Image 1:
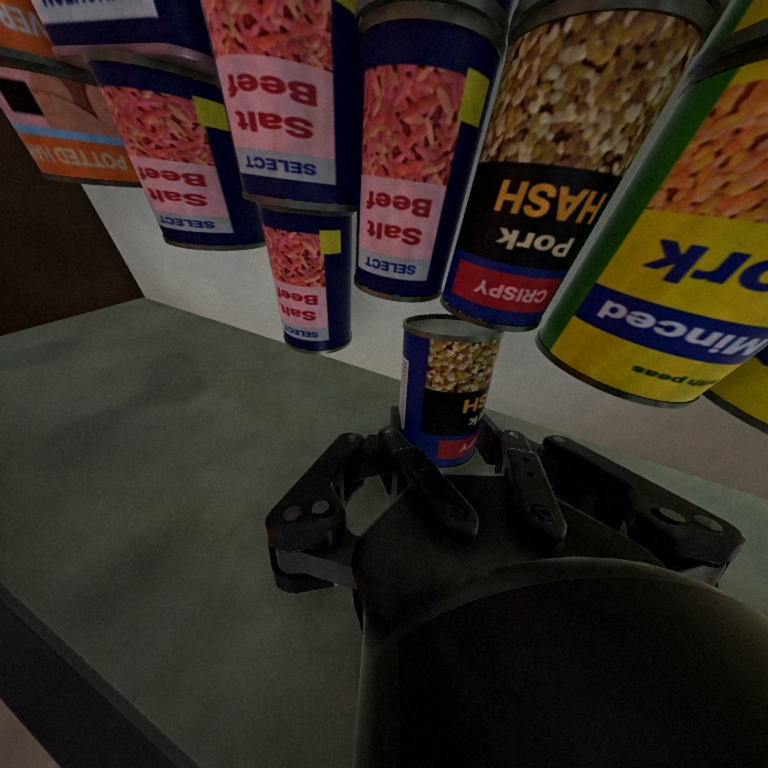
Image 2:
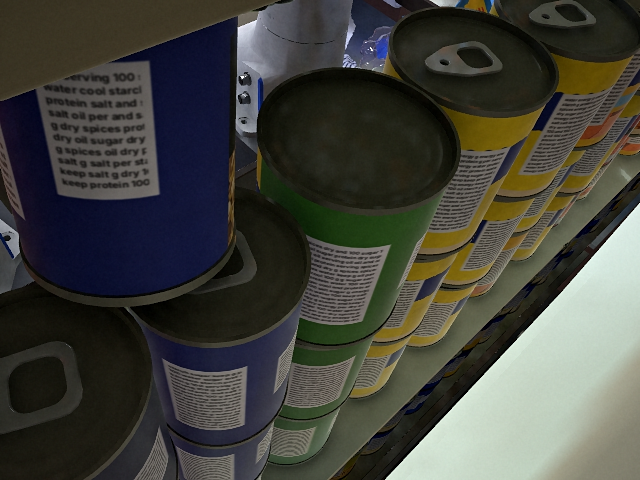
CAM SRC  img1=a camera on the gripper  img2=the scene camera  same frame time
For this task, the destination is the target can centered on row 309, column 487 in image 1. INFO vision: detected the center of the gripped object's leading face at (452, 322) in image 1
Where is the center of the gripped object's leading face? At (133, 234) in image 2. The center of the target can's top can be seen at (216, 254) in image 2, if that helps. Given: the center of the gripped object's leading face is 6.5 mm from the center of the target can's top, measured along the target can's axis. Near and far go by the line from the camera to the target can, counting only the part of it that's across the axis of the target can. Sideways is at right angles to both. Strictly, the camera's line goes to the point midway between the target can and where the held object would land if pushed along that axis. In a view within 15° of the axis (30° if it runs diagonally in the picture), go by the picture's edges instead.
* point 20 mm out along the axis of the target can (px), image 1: (475, 340)
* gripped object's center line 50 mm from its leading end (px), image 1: (440, 402)
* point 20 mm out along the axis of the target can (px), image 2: (215, 207)
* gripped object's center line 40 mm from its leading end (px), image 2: (116, 90)
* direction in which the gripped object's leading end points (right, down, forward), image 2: [-0.11, 0.78, 0.61]
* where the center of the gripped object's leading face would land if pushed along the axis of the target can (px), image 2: (136, 249)
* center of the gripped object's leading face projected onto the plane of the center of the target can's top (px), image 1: (455, 311)

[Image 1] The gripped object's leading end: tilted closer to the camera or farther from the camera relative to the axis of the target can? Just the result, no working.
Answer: farther

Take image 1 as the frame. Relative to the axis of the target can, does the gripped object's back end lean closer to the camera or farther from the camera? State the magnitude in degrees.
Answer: closer, 10.8°

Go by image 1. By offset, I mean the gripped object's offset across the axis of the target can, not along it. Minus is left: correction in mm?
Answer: 15.3 mm

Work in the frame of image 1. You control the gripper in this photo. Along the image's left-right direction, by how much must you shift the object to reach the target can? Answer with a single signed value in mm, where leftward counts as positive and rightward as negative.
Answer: -15.3 mm

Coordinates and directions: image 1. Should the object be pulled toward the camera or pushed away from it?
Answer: pushed

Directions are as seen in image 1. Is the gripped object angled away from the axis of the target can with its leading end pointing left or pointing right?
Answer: left

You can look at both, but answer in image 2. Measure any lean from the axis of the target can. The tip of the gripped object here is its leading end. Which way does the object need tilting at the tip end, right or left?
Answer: Right

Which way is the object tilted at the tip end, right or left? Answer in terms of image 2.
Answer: Left
